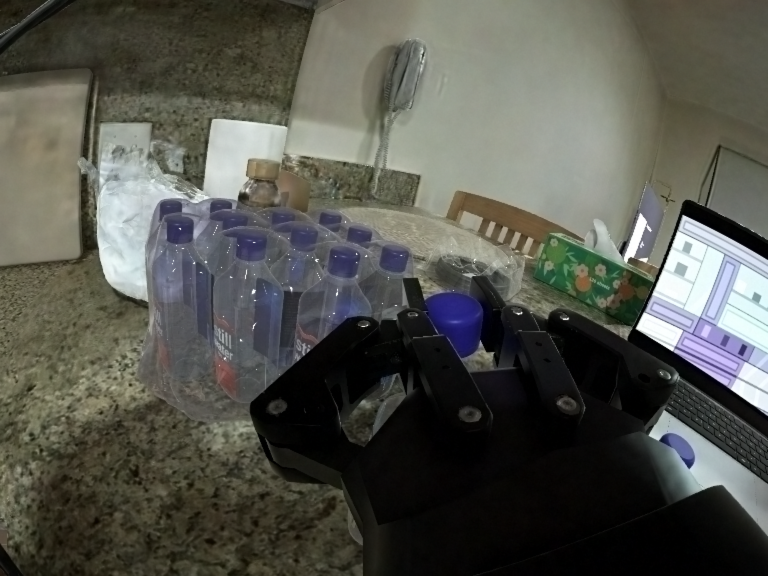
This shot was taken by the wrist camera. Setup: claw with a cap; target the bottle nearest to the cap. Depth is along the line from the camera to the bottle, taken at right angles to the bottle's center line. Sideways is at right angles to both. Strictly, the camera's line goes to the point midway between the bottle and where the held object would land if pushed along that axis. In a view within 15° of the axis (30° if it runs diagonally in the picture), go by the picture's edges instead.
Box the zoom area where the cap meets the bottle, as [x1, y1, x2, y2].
[380, 270, 530, 420]
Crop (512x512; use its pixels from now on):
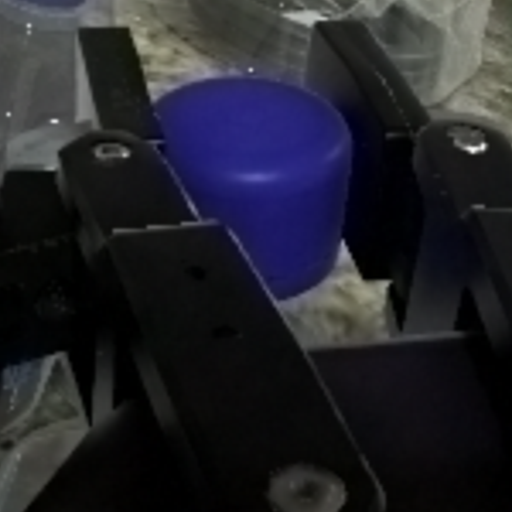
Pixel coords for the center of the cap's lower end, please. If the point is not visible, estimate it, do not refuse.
(237, 242)
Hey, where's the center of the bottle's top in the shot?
(259, 333)
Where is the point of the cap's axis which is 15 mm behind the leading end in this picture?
(244, 151)
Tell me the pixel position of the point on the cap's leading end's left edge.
(139, 224)
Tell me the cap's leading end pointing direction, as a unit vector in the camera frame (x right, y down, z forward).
[0.04, 0.90, 0.44]
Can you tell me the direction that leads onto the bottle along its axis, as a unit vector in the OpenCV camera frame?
[-0.22, 0.89, 0.39]
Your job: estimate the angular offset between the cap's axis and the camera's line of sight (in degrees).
55°
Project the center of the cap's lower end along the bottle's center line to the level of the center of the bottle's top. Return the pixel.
(200, 339)
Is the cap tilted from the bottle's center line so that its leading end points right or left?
Right
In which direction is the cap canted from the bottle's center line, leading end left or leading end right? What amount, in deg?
Right, 13°
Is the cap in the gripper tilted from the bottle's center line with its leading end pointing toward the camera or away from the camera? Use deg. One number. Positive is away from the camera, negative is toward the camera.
8
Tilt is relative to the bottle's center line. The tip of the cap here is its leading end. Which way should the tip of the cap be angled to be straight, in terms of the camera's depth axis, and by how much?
Toward the camera, 8°
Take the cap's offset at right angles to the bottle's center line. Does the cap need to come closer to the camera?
No.
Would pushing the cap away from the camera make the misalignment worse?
No
